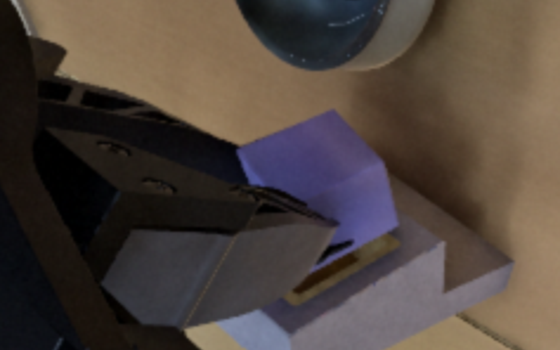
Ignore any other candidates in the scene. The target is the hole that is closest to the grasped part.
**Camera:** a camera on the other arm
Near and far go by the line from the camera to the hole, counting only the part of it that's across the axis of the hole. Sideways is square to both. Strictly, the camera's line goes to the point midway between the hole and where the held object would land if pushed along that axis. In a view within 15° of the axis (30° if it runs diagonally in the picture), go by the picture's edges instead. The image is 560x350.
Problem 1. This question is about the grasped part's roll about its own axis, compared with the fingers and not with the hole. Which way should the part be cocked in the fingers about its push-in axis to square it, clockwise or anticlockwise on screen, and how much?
anticlockwise, 10°
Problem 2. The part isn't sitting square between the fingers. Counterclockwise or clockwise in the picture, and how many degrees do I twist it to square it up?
Counterclockwise, 10°
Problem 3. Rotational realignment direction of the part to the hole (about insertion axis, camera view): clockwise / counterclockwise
counterclockwise
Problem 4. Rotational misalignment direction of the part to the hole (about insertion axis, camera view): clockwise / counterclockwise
clockwise
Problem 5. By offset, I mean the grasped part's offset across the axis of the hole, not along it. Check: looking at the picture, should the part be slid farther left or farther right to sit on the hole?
Farther left
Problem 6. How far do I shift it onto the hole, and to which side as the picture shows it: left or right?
6.1 mm to the left
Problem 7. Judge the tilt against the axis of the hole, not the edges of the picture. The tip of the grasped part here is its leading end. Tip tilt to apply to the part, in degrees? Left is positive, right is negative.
+9°
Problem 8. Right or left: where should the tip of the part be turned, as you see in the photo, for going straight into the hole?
left
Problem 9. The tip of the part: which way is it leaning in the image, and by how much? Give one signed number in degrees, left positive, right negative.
-9°
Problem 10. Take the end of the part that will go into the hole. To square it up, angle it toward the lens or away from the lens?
Toward the lens
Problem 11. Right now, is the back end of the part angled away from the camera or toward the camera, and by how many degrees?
Toward the camera, 5 degrees
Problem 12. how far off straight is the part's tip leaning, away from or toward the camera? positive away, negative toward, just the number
+5°
